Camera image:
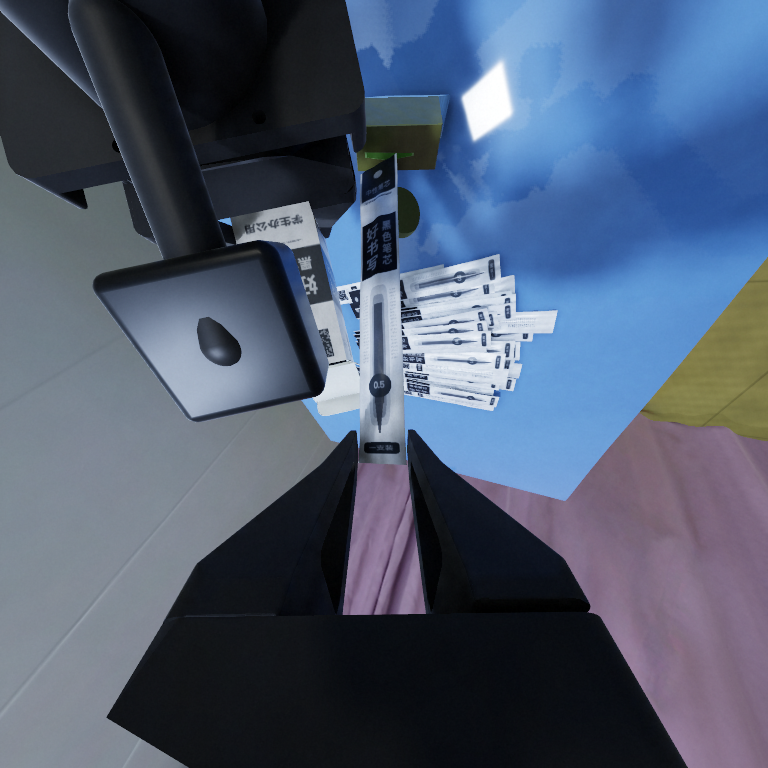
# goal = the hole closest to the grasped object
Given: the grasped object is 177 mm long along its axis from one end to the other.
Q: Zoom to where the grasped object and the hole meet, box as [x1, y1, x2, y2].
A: [280, 130, 470, 320]
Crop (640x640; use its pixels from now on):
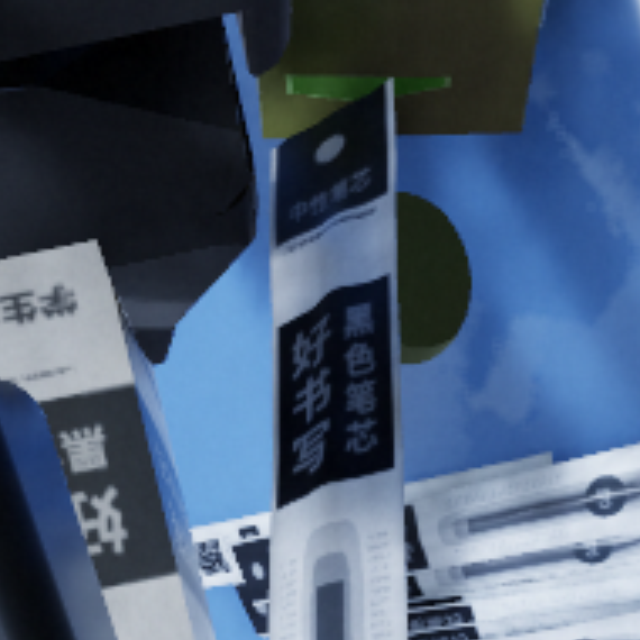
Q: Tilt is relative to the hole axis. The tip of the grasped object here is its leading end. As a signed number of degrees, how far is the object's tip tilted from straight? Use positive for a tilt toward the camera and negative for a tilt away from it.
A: +5.9°
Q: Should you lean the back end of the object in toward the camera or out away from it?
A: toward
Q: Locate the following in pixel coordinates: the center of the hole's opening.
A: (368, 89)
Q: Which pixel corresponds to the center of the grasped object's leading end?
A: (329, 115)
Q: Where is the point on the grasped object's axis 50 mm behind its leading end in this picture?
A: (332, 347)
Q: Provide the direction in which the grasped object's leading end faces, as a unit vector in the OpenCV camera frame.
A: [-0.01, -0.98, 0.21]
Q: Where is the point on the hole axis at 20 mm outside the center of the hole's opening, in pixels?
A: (371, 163)
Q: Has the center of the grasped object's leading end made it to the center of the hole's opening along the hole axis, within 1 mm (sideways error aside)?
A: No
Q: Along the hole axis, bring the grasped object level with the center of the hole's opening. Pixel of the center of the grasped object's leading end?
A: (329, 90)
